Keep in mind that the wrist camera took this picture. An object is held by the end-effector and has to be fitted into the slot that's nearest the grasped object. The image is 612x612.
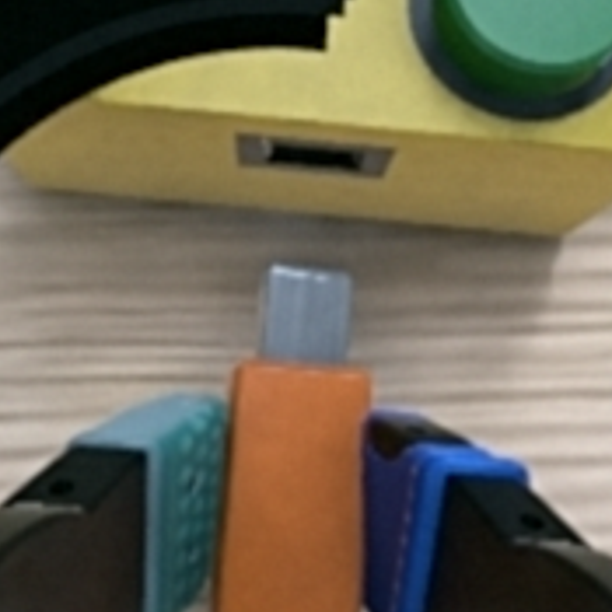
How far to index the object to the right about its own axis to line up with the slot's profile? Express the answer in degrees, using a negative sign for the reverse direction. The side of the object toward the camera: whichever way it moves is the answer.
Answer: -10
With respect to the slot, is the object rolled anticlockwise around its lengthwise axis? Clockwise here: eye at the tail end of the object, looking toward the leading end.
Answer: No
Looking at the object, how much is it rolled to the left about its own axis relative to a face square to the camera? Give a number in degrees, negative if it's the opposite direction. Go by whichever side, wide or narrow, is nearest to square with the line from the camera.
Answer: -13
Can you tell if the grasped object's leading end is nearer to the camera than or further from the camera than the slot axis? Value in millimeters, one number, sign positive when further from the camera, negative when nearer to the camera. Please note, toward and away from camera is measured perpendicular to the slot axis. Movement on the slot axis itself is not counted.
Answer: -4.5
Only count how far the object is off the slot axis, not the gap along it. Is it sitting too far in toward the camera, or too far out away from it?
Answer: Too far in toward the camera
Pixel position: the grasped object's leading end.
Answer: (306, 270)
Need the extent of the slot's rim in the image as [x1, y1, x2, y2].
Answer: [265, 143, 362, 169]
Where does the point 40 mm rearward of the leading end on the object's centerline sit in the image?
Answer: (286, 554)
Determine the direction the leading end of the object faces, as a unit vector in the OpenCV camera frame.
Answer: [0.07, -0.98, 0.18]
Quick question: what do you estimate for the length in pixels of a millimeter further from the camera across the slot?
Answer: 2.2
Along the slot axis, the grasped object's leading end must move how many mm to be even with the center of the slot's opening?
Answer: 19.0 mm
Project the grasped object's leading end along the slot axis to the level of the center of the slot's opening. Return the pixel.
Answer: (316, 147)
